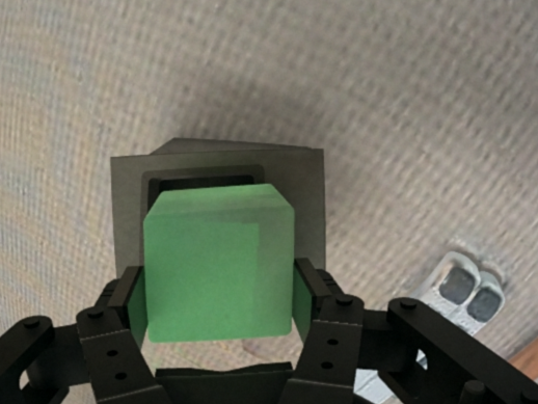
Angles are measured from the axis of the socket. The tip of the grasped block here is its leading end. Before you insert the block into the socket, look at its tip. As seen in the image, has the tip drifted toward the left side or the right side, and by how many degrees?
The left side, 4 degrees

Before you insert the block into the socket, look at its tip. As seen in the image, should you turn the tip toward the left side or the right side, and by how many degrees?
The right side, 4 degrees

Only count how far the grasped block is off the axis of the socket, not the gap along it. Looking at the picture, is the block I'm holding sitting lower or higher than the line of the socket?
lower

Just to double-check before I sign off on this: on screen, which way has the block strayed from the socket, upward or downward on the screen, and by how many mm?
Downward, 5 mm

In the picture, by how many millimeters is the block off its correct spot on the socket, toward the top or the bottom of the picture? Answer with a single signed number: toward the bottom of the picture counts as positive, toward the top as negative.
+5 mm

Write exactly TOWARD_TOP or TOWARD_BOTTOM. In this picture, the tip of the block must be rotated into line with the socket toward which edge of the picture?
TOWARD_BOTTOM

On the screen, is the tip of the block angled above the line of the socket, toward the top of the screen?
Yes

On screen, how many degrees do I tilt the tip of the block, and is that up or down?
11°, down

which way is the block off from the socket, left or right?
right

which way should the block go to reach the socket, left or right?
left
